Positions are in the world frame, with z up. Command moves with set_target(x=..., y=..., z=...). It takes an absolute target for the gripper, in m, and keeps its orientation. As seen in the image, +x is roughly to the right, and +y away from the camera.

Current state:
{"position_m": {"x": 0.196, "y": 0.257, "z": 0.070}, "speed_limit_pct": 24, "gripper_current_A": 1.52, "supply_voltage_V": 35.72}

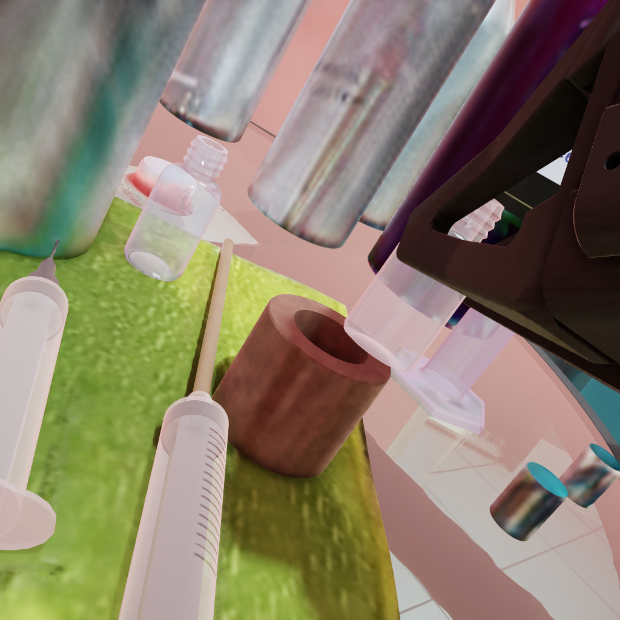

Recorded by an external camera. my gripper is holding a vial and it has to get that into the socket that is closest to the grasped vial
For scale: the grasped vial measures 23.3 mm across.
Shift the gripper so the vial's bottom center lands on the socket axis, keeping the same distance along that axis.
set_target(x=0.184, y=0.258, z=0.070)
